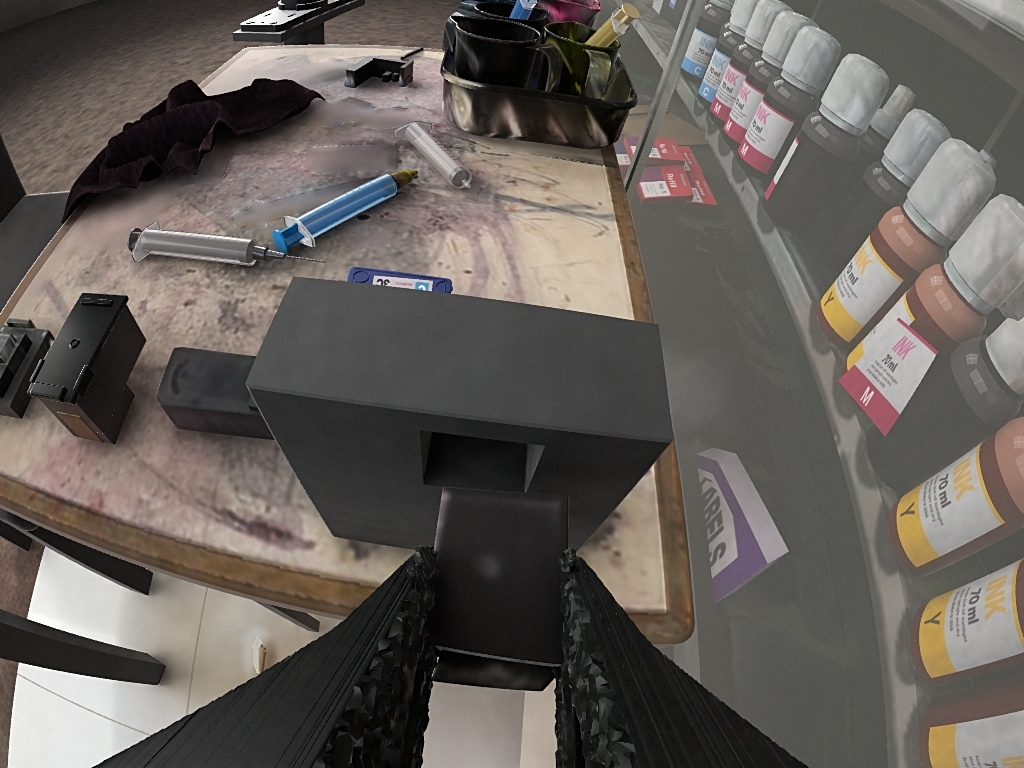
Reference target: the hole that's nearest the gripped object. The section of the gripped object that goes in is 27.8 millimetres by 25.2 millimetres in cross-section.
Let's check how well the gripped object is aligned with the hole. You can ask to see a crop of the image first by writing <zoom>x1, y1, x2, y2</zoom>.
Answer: <zoom>350, 330, 700, 680</zoom>
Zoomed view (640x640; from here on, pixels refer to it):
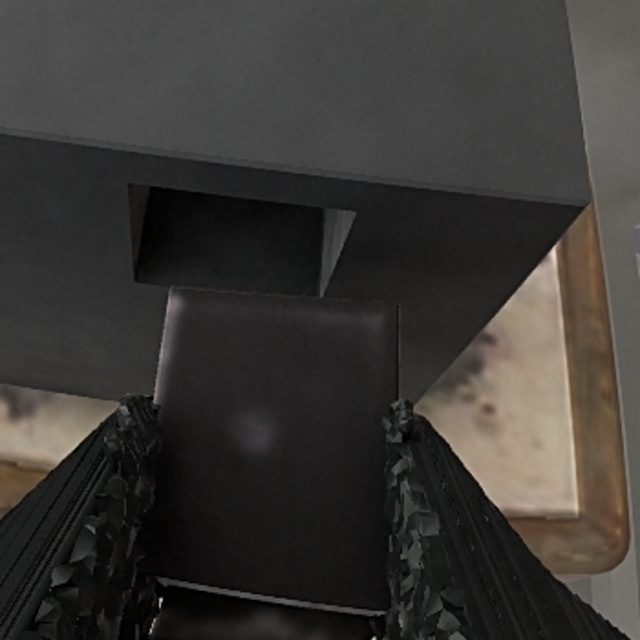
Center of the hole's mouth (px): (233, 251)
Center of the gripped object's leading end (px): (286, 336)
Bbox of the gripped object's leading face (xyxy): [169, 283, 400, 376]
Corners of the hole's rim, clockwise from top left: (127, 182), (356, 211), (318, 305), (133, 282)
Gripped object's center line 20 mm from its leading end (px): (271, 500)
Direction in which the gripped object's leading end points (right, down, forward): [0.08, -0.83, 0.56]
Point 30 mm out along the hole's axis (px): (208, 486)
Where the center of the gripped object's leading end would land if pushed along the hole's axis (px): (292, 254)
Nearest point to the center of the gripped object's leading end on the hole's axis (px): (224, 332)
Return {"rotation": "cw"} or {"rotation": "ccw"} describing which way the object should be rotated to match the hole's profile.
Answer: {"rotation": "cw"}
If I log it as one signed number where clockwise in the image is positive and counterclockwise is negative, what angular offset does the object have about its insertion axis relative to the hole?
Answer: -8°
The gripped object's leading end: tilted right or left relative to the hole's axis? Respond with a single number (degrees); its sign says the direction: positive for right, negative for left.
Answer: 1
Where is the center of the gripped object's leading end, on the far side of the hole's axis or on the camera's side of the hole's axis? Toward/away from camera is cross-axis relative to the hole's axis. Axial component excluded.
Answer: Camera's side
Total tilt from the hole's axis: 1°
